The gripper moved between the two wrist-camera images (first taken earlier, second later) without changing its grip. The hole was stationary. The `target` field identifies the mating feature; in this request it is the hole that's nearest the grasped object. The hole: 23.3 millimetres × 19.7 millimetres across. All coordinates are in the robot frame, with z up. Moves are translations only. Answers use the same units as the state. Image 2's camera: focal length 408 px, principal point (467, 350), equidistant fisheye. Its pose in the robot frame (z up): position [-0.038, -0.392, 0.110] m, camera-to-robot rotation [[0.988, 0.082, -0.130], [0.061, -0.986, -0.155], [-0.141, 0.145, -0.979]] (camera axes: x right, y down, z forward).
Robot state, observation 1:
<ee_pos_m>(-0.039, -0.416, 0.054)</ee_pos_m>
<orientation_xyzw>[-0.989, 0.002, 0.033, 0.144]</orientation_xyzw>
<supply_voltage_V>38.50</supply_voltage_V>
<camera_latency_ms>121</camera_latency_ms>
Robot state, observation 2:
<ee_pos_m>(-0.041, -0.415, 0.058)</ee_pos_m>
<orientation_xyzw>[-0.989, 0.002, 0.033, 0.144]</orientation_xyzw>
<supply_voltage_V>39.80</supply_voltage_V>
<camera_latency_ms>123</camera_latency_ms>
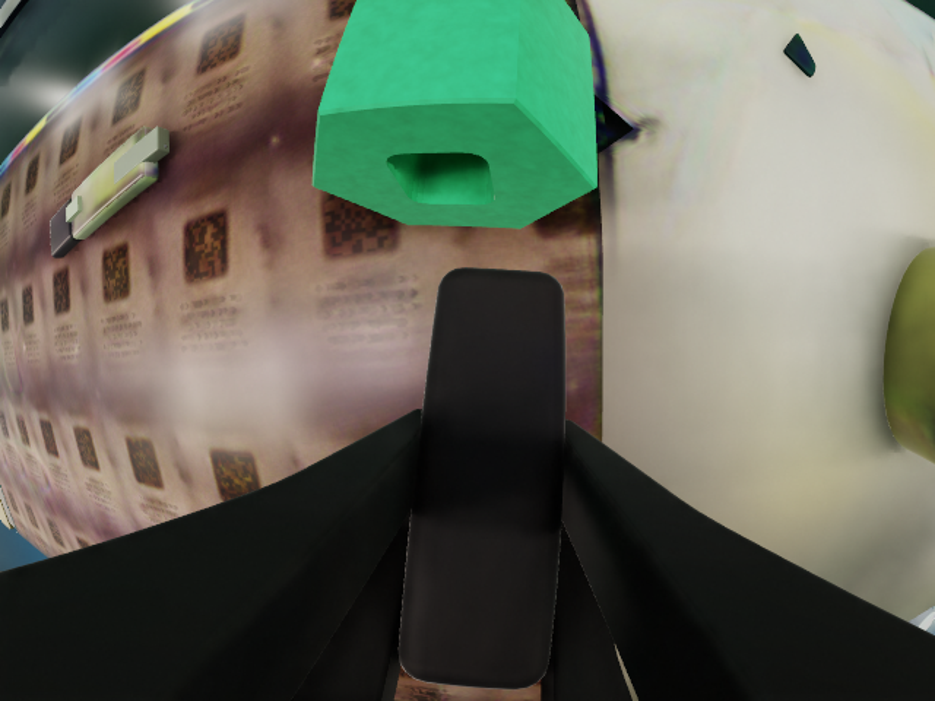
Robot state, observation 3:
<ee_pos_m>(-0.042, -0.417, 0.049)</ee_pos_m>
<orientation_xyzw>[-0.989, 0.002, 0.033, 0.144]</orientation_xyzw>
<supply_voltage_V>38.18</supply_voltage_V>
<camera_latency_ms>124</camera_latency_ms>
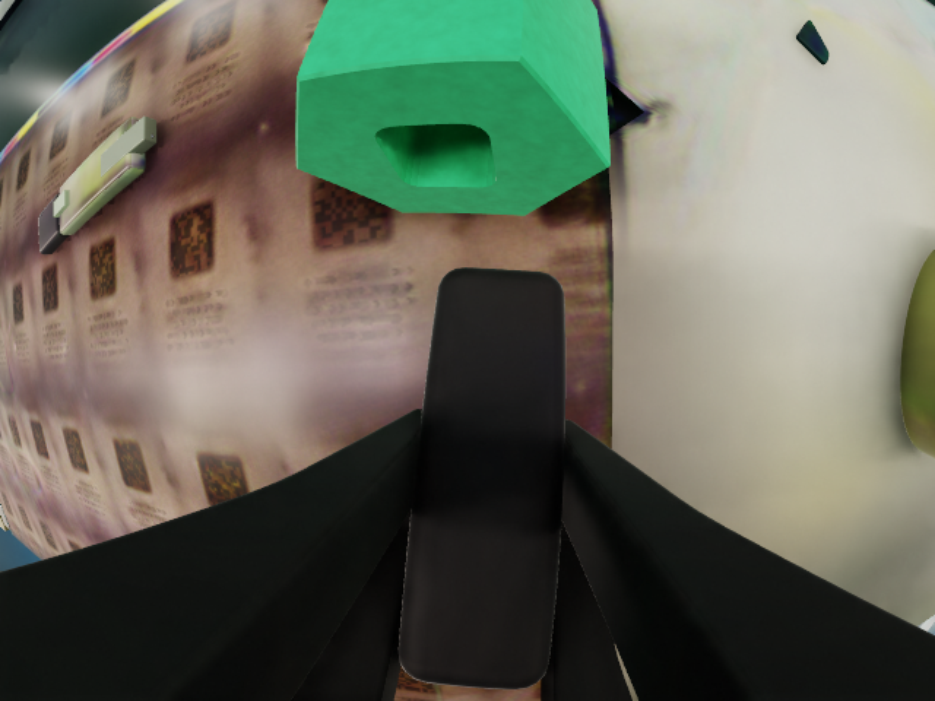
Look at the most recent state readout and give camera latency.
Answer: 124 ms
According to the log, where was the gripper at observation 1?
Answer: (-0.039, -0.416, 0.054)
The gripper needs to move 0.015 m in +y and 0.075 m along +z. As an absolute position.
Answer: (-0.042, -0.402, 0.124)
